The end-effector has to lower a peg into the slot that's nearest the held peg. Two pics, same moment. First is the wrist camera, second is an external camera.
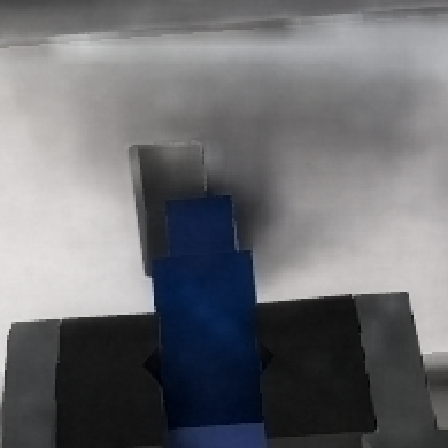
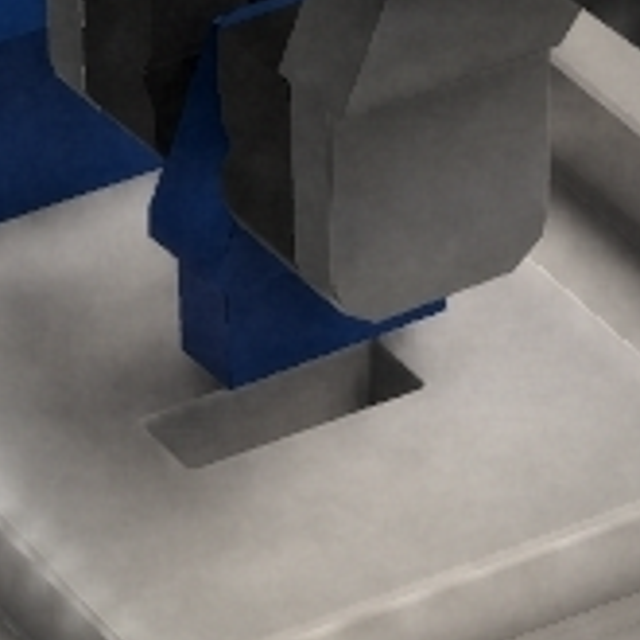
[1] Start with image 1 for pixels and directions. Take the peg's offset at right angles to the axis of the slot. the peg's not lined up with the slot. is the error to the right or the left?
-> to the right
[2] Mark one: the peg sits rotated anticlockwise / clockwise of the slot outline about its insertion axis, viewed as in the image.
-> anticlockwise
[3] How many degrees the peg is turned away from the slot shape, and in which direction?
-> 2° counterclockwise
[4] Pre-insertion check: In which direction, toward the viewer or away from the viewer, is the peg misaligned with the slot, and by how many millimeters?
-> Away from the viewer, 5 mm
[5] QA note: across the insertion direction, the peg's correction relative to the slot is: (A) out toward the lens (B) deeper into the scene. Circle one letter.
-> A
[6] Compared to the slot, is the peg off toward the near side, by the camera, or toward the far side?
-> Toward the far side, 5 mm.
